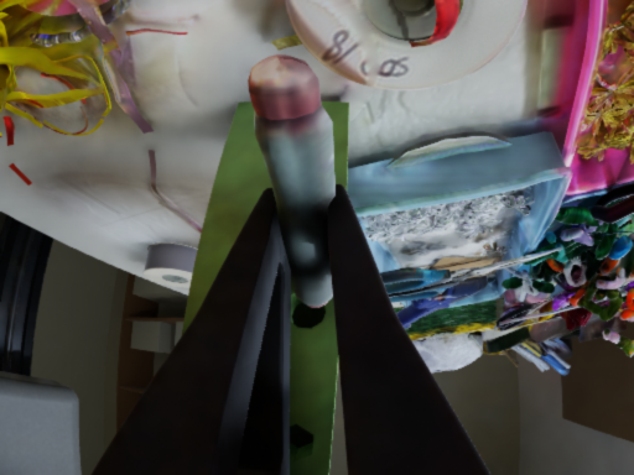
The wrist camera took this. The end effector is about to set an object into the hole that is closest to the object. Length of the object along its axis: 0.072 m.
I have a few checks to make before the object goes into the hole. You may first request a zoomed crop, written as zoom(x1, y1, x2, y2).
zoom(250, 200, 410, 360)
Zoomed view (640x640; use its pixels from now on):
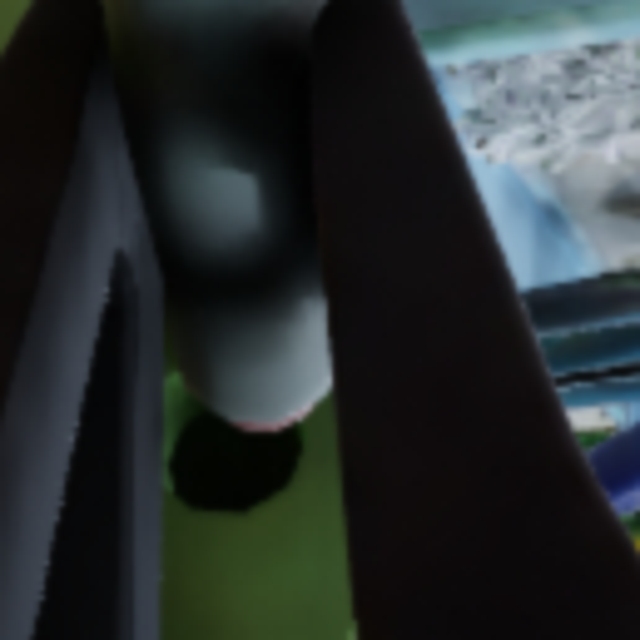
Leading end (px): (266,396)
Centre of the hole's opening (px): (224,433)
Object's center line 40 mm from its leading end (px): (212,41)
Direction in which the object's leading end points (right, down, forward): [0.07, 0.61, 0.79]

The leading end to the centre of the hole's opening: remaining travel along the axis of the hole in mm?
Can't tell exactly from nearly end-on: probably 0 to 8 mm. A look from the side would settle it.
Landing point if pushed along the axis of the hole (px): (266,399)

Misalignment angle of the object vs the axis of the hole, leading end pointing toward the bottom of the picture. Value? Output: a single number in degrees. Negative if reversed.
14

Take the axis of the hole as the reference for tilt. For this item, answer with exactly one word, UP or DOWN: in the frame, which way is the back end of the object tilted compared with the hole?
UP

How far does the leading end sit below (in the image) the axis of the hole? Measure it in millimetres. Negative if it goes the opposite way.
-2.6

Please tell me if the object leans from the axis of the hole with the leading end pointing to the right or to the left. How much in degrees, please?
Right, 2 degrees

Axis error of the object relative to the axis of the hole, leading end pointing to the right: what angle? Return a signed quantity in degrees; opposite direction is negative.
2
